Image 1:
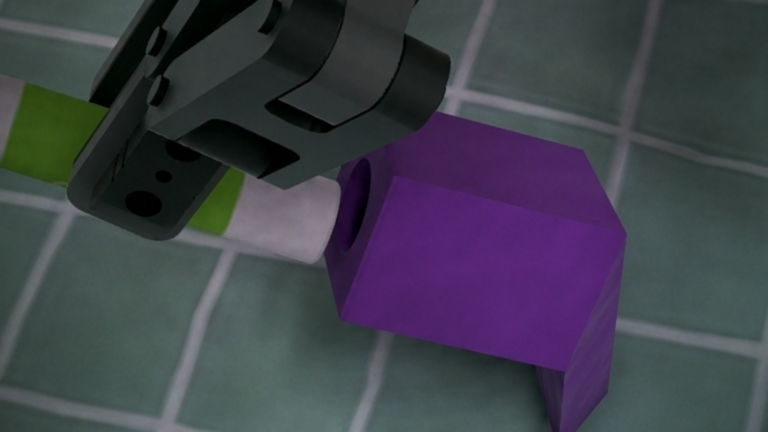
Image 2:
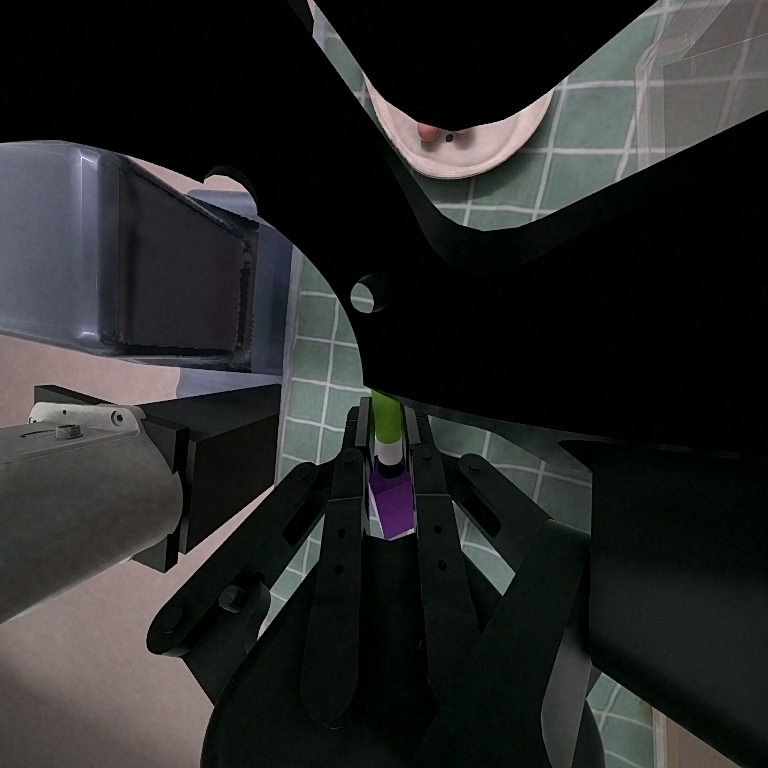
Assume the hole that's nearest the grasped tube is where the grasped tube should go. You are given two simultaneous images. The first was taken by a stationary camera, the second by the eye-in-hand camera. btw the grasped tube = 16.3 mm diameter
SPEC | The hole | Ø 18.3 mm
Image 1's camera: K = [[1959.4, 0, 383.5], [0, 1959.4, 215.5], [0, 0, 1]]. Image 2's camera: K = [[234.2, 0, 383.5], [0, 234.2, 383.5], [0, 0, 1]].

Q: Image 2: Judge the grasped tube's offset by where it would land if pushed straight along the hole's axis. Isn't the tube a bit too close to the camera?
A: No
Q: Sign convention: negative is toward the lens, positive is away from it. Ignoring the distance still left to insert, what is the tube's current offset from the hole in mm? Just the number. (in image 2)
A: 6
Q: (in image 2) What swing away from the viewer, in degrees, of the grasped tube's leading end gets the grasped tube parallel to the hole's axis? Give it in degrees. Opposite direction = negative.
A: -1.1
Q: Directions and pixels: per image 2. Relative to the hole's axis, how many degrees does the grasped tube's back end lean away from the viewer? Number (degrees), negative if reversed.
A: -1.1
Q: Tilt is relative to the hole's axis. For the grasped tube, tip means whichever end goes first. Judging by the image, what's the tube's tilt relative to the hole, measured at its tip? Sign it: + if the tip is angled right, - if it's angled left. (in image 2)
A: -4.7°
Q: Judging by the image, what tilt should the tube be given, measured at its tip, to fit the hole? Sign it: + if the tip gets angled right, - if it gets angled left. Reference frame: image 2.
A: 4.7°
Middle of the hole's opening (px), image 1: (353, 205)
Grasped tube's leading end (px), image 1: (326, 223)
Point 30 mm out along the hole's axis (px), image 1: (199, 167)
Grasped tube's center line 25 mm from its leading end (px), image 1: (201, 184)
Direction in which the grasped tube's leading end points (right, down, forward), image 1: [0.93, 0.29, 0.23]
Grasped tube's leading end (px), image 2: (390, 456)
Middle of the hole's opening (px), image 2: (391, 467)
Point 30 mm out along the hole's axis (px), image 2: (384, 431)
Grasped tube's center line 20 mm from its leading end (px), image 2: (388, 433)
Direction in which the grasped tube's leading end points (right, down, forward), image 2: [0.07, 0.88, 0.47]
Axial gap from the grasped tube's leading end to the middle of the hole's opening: 3 mm
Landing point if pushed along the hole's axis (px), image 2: (390, 459)
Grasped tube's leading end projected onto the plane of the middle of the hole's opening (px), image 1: (341, 227)
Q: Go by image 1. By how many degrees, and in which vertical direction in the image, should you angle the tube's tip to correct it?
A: 3.8° up
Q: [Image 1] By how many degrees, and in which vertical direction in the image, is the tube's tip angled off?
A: 3.8° down
